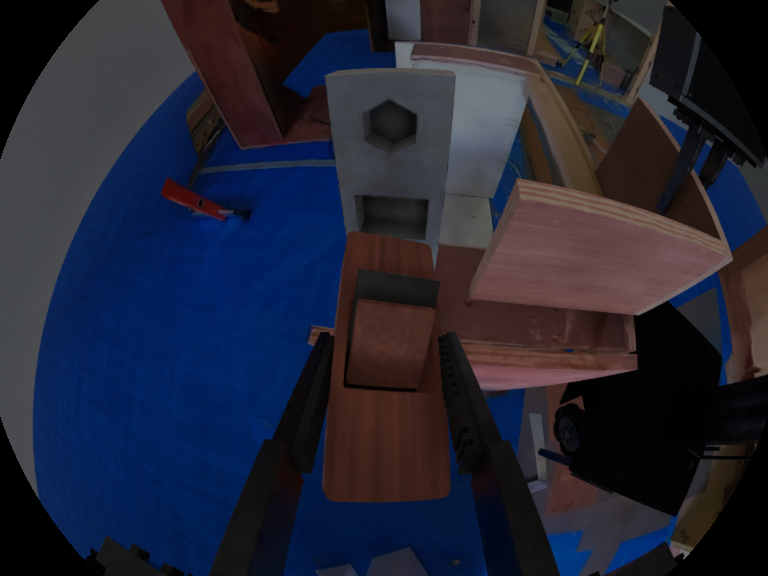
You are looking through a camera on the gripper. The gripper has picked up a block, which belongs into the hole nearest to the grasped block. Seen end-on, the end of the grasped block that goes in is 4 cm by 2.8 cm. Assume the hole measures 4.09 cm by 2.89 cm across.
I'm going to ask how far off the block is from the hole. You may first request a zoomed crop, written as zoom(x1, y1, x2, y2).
zoom(130, 80, 550, 500)
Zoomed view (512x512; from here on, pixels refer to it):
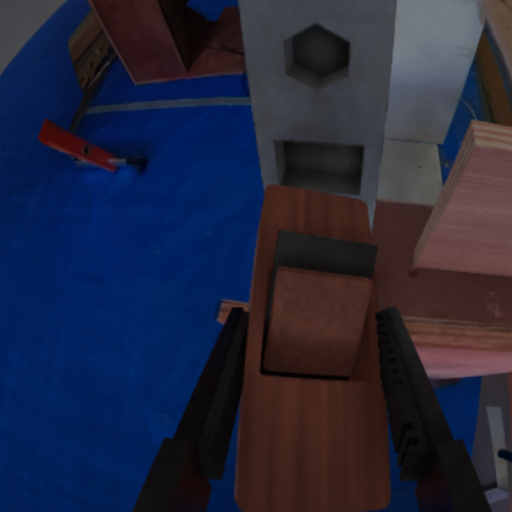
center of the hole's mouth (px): (318, 168)
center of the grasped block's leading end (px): (309, 215)
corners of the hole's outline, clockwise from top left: (273, 139), (364, 145), (360, 195), (278, 188)
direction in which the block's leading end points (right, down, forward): [0.01, -0.82, 0.58]
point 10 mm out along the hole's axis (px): (315, 181)

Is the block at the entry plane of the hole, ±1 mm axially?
no
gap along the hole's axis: 29.0 mm
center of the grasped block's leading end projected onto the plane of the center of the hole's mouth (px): (319, 173)

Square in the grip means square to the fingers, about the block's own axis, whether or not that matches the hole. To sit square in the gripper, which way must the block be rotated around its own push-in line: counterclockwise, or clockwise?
It must be rotated counterclockwise, by 14 degrees.

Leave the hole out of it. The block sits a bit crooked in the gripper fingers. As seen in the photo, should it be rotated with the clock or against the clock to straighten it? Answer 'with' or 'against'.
against

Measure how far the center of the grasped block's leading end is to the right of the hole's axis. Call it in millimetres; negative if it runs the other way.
0.9

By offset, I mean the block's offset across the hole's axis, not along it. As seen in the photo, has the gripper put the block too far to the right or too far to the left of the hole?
It has put it too far to the right.

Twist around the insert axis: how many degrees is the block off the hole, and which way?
15°, clockwise

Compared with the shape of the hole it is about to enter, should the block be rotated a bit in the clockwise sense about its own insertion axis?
No

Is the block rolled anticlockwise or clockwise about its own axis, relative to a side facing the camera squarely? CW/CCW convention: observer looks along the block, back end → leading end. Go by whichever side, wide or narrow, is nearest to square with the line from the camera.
clockwise

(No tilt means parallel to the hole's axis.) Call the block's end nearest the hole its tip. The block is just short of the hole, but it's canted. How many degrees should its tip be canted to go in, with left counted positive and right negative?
-9°

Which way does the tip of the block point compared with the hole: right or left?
Left

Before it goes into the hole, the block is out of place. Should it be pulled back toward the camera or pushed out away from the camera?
Pulled back

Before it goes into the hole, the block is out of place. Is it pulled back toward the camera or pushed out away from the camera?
Pushed out

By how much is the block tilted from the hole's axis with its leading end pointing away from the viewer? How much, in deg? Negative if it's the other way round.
-3

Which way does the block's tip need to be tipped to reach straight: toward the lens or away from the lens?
Away from the lens, by 3°.
